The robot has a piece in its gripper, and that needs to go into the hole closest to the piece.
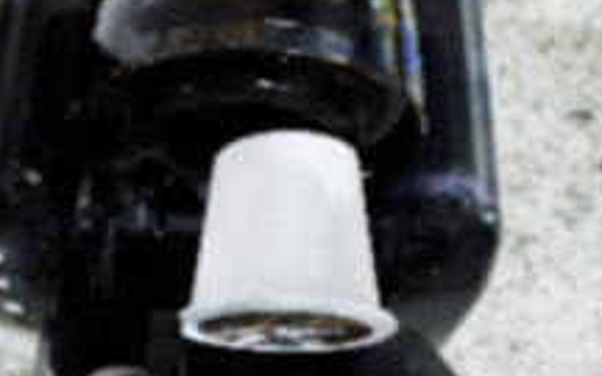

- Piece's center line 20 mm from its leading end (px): [284, 239]
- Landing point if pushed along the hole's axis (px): [286, 129]
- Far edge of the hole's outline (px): [242, 177]
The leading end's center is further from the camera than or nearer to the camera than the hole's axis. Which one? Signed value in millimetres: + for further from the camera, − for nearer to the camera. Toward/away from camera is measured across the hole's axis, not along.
-9.3
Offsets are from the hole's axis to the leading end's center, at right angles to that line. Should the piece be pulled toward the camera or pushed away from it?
pushed
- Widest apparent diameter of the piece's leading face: 144 px
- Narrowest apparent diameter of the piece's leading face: 61 px
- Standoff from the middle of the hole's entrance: 9.9 mm
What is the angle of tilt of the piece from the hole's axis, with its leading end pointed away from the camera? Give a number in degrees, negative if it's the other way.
2
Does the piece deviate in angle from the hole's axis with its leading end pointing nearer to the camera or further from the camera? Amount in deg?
2° further
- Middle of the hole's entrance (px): [241, 144]
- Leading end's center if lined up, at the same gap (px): [240, 178]
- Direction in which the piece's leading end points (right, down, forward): [0.05, -0.96, 0.27]
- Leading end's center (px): [285, 165]
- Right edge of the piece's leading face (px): [357, 165]
